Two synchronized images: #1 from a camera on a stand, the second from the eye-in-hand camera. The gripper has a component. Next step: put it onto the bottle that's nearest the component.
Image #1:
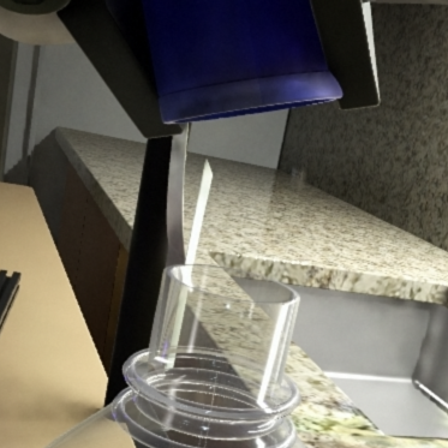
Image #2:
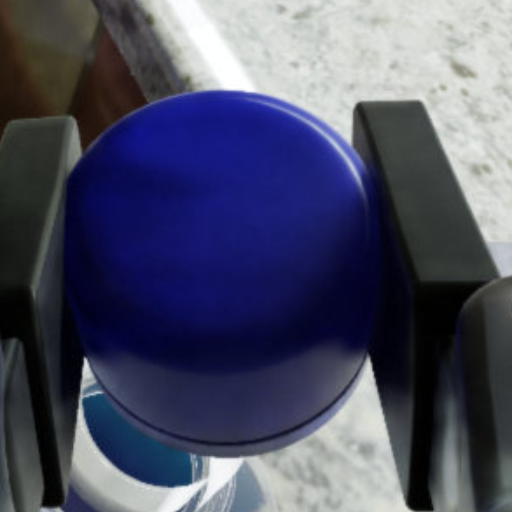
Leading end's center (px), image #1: (253, 110)
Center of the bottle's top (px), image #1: (232, 283)
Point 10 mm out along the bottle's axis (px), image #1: (243, 230)
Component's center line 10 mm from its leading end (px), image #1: (243, 49)
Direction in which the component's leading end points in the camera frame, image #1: [0.14, 0.96, 0.26]
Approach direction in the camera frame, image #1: [-0.22, 0.94, 0.27]
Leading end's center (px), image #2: (224, 320)
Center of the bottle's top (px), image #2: (161, 406)
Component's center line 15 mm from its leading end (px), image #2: (217, 251)
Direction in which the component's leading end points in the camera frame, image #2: [0.15, 0.56, 0.82]
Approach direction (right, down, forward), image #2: [-0.21, 0.55, 0.81]
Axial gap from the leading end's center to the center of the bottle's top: 31 mm
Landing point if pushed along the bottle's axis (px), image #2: (149, 422)
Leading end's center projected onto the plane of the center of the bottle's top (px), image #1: (220, 283)

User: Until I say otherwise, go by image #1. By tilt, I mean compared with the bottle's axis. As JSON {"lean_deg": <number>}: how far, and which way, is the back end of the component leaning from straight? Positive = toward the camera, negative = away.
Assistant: {"lean_deg": -3}

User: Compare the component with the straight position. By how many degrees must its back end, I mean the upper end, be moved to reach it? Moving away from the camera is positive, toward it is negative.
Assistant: -3°

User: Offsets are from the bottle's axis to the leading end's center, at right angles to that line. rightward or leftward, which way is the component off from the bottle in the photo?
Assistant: leftward

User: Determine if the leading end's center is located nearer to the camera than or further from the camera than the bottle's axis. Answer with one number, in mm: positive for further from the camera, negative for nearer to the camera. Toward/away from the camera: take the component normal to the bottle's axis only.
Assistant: -2

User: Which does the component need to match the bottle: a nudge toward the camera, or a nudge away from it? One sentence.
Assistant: It needs a nudge away from the camera.

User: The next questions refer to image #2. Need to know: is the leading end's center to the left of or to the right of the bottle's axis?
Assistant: Left

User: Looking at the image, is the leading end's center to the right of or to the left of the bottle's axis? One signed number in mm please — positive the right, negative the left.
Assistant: -2

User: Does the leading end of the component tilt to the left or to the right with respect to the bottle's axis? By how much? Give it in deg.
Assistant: 21° right

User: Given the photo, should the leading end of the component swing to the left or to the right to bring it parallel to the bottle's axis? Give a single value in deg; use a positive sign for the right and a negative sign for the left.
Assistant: -21
